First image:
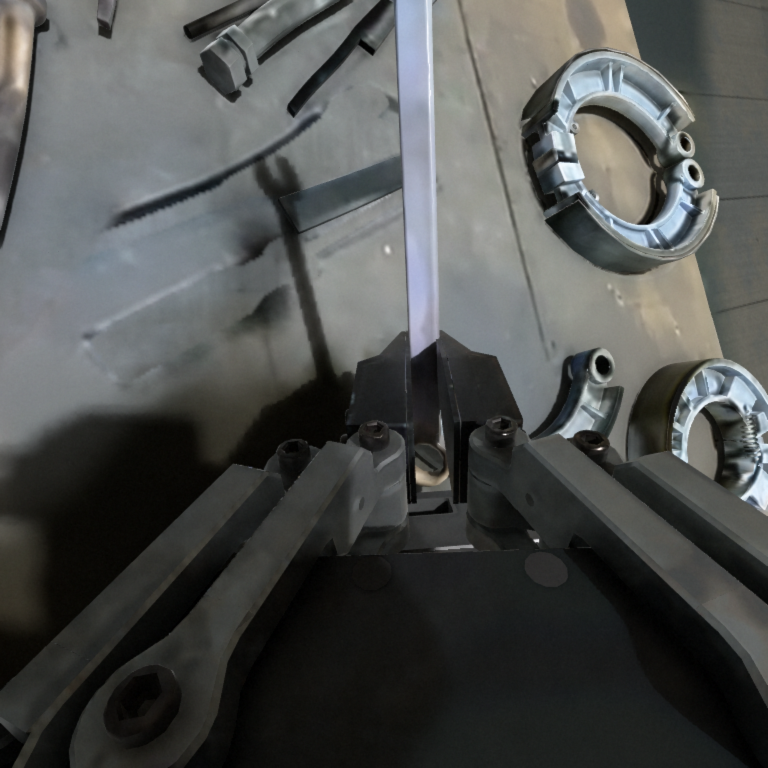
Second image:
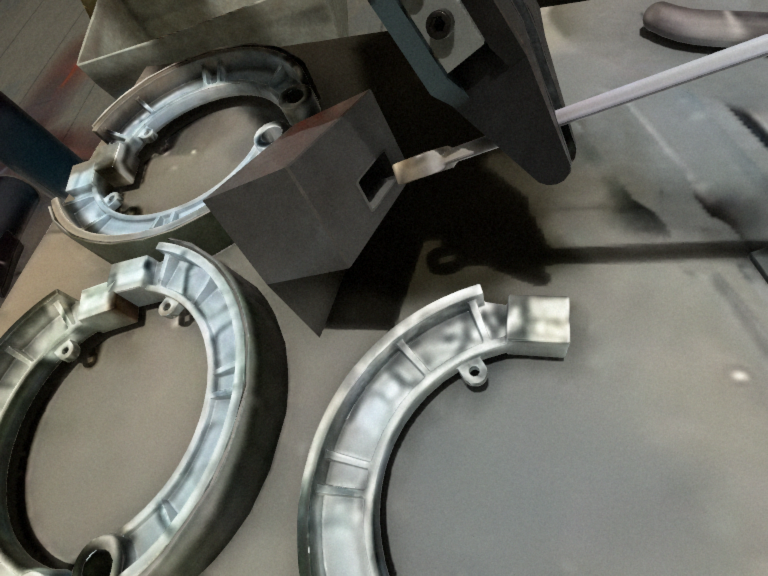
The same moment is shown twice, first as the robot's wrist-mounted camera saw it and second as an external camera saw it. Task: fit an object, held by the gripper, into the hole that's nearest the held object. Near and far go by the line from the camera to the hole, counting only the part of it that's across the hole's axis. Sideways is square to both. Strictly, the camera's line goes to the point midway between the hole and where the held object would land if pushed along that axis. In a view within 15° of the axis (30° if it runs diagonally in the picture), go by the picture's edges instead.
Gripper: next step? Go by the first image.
Twist the object 21.4° counterclockwise, as seen from its back end. Shift the object 3 mm left. Then guide it straight in.

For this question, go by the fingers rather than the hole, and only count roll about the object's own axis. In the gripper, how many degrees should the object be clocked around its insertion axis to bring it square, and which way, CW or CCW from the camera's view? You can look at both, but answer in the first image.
15.6° CCW

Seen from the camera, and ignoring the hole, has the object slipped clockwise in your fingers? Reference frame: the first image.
Yes
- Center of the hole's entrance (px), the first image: x=419, y=507
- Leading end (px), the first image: x=426, y=482
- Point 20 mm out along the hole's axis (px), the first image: x=417, y=448
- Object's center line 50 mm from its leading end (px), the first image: x=422, y=321
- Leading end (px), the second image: x=399, y=174
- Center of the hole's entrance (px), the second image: x=378, y=179
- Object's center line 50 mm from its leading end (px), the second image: x=581, y=110
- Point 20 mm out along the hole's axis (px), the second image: x=436, y=160
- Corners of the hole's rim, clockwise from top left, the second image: x=383, y=150, x=397, y=176, x=373, y=210, x=357, y=182
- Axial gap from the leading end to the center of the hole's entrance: 9 mm
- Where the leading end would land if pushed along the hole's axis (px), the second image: x=375, y=182
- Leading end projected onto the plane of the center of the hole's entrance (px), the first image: x=427, y=507
